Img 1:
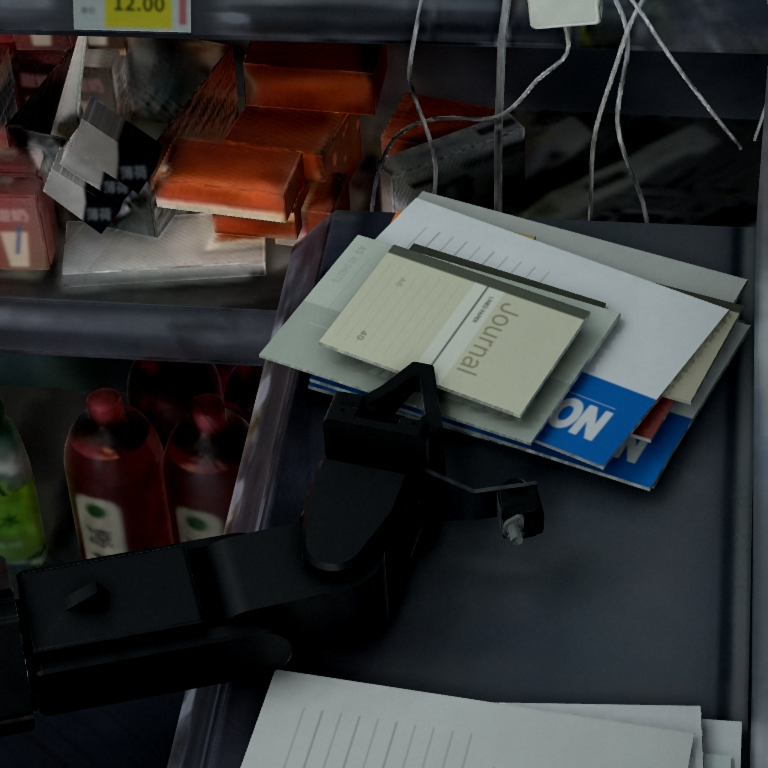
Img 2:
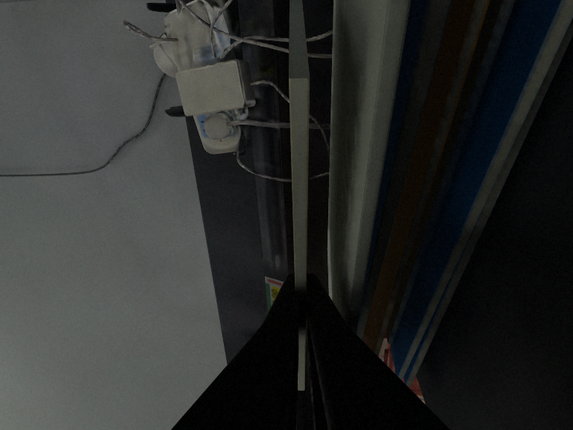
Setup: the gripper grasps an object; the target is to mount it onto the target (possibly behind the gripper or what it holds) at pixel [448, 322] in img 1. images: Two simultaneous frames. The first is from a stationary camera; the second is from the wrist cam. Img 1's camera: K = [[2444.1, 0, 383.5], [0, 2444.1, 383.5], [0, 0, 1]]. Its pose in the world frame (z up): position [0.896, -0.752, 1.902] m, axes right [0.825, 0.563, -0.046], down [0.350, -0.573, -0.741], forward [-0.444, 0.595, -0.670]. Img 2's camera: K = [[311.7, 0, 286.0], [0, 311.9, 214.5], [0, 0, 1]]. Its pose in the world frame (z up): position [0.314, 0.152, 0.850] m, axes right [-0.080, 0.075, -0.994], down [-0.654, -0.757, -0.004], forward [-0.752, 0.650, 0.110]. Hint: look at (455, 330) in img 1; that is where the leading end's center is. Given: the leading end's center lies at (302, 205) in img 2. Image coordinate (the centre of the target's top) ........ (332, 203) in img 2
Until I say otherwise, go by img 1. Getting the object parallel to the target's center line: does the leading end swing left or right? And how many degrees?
0.1 degrees right

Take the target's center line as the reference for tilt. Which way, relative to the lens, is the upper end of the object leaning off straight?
Toward the lens

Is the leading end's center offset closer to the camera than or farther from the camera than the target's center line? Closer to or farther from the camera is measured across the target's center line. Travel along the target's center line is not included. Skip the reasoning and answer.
closer

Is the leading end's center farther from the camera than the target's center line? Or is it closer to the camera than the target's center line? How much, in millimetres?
23.7 mm closer
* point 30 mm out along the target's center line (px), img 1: (446, 287)
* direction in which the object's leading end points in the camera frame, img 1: [0.04, 0.69, 0.72]
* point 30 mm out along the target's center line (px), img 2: (274, 203)
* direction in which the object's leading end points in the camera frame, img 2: [1.00, -0.01, -0.04]
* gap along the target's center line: 13.7 mm
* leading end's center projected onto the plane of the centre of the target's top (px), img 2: (334, 205)
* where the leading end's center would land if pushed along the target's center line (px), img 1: (455, 345)

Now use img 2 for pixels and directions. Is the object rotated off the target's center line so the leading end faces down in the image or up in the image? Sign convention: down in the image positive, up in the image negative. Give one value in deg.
-0.9

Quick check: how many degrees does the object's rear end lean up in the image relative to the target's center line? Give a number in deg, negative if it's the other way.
-0.9
